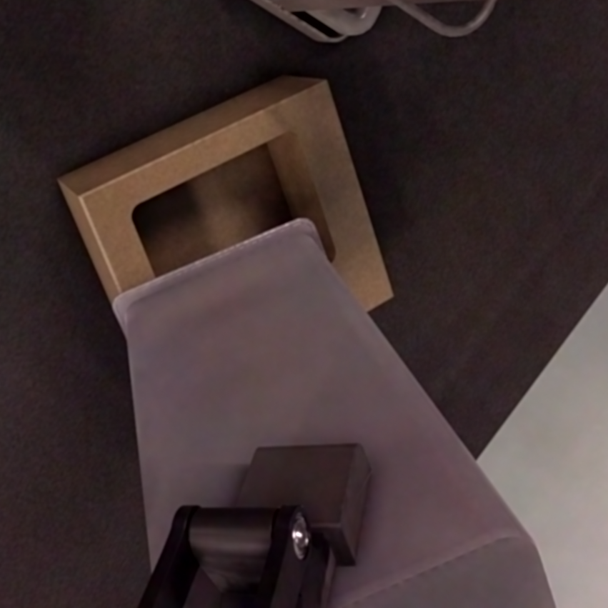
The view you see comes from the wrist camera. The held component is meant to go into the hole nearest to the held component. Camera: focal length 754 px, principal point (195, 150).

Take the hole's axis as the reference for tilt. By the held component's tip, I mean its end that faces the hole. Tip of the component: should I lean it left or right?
Left.
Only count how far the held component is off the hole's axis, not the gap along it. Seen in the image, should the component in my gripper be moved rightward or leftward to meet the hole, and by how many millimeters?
Rightward, 14.9 mm
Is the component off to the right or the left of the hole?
It's off to the left.
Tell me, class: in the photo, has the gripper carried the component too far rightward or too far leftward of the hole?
It has carried it too far leftward.
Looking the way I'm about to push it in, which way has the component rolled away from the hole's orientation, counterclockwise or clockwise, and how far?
Counterclockwise, 2°.
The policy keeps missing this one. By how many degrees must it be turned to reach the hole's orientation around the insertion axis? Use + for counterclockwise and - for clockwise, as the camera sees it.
-2°
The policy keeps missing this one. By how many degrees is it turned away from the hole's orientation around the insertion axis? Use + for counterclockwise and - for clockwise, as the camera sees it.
2°
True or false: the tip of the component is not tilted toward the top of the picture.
False
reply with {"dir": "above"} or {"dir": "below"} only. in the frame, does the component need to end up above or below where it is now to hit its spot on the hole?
{"dir": "above"}
